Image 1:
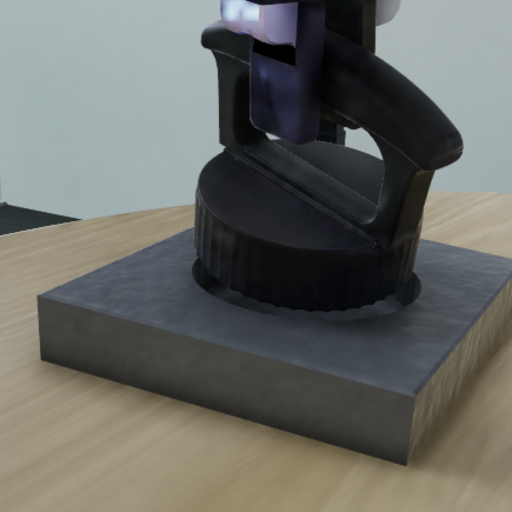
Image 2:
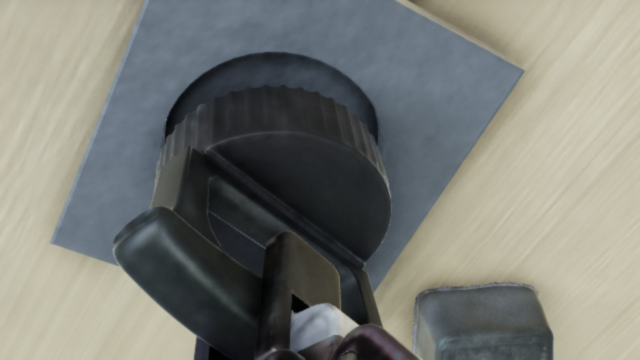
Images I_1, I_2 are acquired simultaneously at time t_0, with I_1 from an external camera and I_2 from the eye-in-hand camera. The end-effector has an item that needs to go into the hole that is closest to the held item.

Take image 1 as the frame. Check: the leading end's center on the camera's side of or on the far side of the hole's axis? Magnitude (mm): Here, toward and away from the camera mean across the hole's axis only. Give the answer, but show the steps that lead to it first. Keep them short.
Image 1: leading end at [306, 248], hole at [308, 274]
Image 2: leading end at [270, 177], hole at [274, 161]
Let g be the gap along the axis, d the offset away from image 1's camera, and s the offset to the right in image 1
s ≈ -1.4 mm
In image 1 it looks 8.2 mm out along the axis: 0.94 g + 0.35 d = 8.2
In image 2 it looks 4.9 mm out along the axis: 0.45 g - 0.89 d + 0.08 s = 4.9
Solving: g = 9.1 mm, d = -1.0 mm
=> 1.0 mm to the camera's side
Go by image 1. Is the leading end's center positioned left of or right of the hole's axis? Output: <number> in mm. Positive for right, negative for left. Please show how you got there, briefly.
Leading end at [306, 248], hole at [308, 274]
Gap along the axis ≈ 9.1 mm
Pushed straight in, it lands at [304, 275]
Its miss has a component of 4.5 px left
Scale that way ≈ 3.15 px/mm
Offset = 4.5 / 3.15 = 1.4 mm
=> -1.4
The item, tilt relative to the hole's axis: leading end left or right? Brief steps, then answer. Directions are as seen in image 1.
Leading end at [306, 248]
50 mm back along its center line: [321, 97]
If it were straight, that would be at [317, 85]
The difference has a component of 5.0 px right
At about 3.52 px/mm, that's 5.0 / 3.52 = 1.4 mm
Its rear end leans asin(1.4 / 50) = 2° that way, so its leading end points left
=> left
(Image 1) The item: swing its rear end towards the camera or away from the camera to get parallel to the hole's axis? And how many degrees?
13 deg away
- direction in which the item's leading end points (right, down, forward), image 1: [-0.16, 0.78, 0.61]
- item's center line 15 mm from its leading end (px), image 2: [273, 211]
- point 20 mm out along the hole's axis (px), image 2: [276, 191]
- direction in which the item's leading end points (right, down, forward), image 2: [-0.10, -0.66, 0.74]
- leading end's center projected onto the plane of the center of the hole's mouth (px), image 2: [270, 164]
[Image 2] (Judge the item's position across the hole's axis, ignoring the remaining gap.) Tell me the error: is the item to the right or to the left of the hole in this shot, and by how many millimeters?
To the left, 1.5 millimeters
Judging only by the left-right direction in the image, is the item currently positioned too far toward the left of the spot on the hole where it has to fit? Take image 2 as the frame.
Yes
